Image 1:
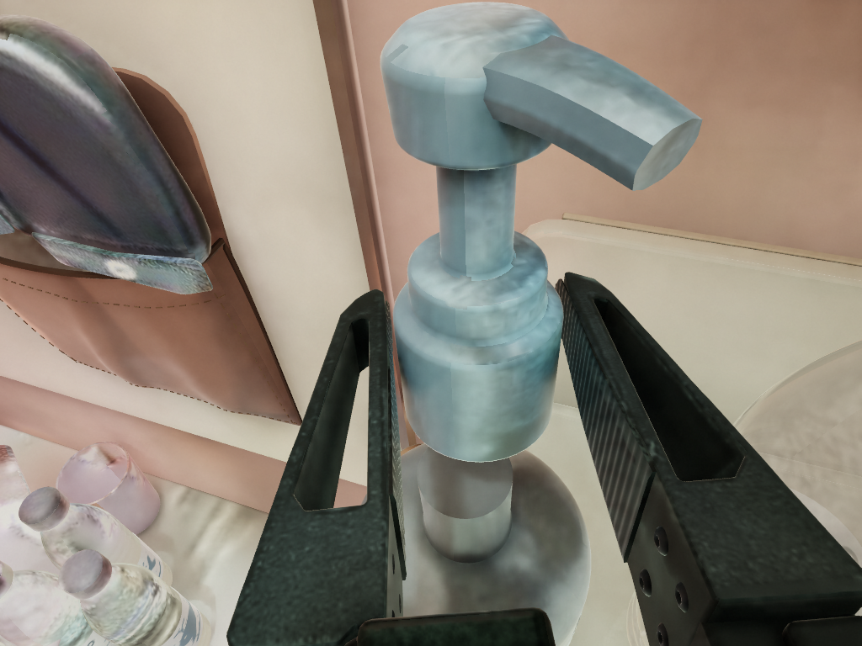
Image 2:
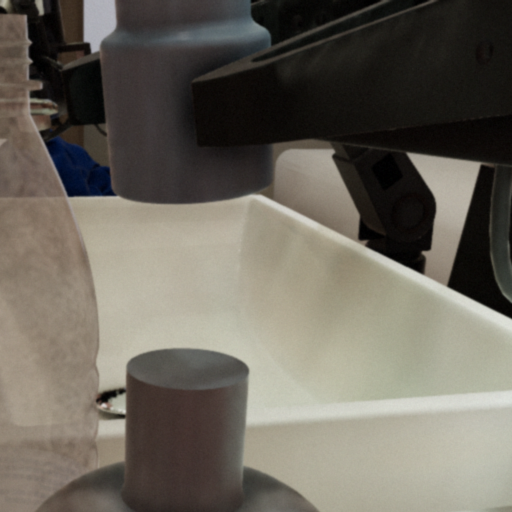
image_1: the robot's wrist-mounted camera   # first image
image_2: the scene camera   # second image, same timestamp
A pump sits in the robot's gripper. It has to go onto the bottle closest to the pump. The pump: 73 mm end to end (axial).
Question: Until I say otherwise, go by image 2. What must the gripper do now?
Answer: Tilt the pump's top 5° right and 3° away from the camera, pivoting on its leading end. Move the pump 3.9 mm toward the camera. Then slide it straight on.
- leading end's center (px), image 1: x=478, y=402
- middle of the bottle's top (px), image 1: x=464, y=472
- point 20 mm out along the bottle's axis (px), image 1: x=462, y=430
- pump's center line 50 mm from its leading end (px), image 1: x=476, y=181
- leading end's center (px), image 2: x=192, y=186
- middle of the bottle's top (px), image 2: x=187, y=367
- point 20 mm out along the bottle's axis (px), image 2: x=191, y=265
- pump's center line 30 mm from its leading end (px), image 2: x=183, y=11
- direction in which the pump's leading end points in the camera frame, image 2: [0.06, 0.91, 0.40]
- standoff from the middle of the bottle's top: 33.9 mm
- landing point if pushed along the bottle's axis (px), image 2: x=186, y=360
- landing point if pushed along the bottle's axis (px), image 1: x=479, y=479
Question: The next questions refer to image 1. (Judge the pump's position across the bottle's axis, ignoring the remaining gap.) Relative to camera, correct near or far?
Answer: Far
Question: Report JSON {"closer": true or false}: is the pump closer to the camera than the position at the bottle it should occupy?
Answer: {"closer": true}
